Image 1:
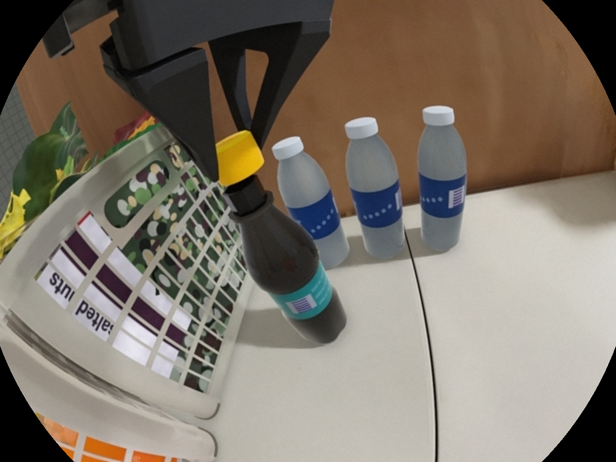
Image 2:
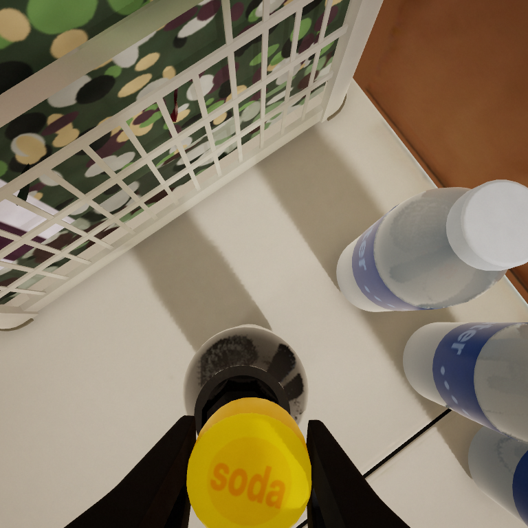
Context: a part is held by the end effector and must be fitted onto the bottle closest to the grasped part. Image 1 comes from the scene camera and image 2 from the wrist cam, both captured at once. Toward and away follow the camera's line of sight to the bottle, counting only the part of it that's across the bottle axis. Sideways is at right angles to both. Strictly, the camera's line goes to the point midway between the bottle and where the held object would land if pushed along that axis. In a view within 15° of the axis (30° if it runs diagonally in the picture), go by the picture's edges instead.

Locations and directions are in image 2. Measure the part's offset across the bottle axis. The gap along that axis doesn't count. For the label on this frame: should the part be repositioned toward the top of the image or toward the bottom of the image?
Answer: Top
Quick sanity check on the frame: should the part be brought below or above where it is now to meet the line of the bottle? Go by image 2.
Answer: Above
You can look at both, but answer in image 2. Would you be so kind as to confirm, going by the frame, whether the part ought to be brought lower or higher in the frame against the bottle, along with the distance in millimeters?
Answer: Higher, 4.7 mm
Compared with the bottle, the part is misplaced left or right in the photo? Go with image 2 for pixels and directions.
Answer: Right
